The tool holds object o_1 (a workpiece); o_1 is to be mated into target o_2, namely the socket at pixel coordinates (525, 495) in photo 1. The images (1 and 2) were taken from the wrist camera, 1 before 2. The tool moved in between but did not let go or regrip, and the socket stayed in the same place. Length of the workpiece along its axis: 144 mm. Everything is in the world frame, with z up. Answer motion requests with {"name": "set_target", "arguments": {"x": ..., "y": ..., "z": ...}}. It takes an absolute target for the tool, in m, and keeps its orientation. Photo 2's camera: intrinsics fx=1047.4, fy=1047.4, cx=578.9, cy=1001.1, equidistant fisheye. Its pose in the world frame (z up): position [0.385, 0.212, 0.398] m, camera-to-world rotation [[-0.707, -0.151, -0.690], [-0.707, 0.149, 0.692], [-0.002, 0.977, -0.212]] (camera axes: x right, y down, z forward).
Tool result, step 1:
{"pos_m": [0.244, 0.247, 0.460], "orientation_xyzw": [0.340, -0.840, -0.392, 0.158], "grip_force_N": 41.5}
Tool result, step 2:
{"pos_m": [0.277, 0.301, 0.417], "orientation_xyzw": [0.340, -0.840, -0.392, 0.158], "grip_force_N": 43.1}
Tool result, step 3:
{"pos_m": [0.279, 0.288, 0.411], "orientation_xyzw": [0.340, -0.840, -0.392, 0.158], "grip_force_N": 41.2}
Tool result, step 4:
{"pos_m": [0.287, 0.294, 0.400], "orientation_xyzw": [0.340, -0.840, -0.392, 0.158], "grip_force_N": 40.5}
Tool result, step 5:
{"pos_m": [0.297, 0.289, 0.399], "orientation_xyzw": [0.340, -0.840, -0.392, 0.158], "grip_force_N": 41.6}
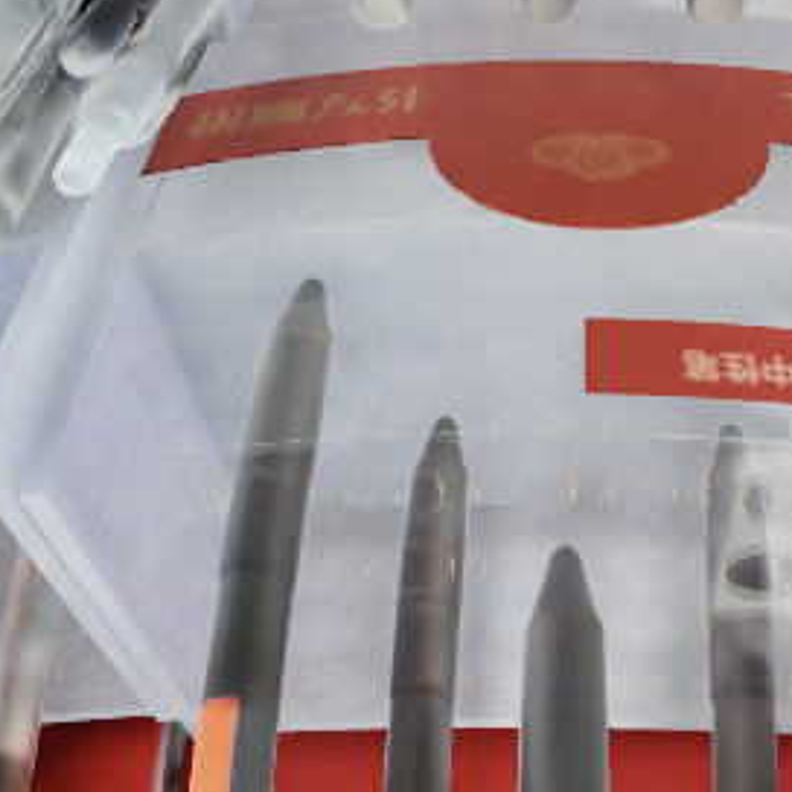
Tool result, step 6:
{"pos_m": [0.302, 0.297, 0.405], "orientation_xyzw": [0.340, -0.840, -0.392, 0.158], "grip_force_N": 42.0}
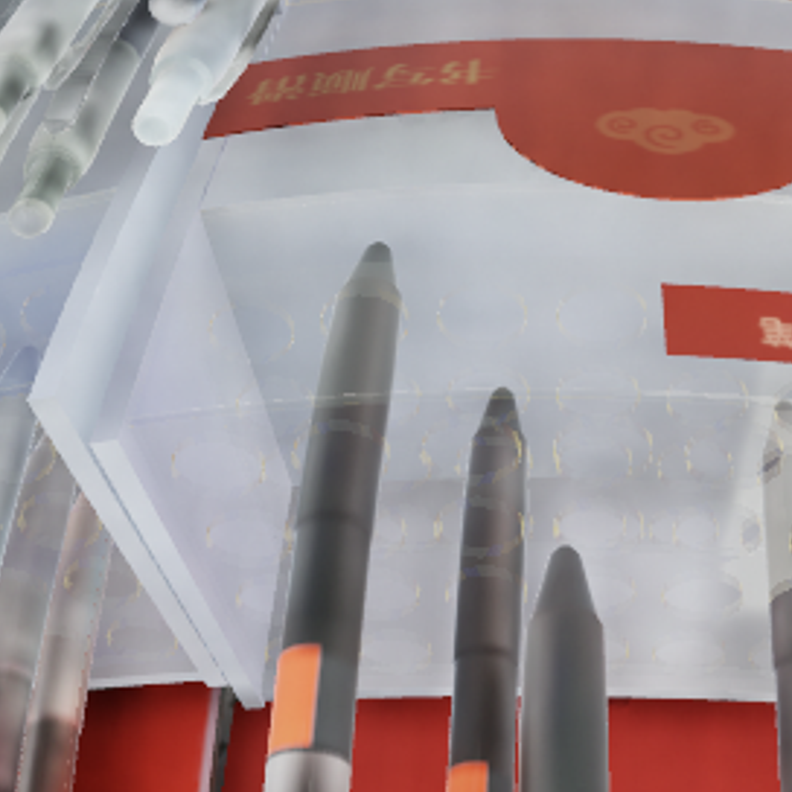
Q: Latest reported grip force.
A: 42.0 N
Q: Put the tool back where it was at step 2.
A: {"name": "set_target", "arguments": {"x": 0.277, "y": 0.301, "z": 0.417}}
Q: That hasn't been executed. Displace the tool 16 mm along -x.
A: {"name": "set_target", "arguments": {"x": 0.286, "y": 0.297, "z": 0.405}}
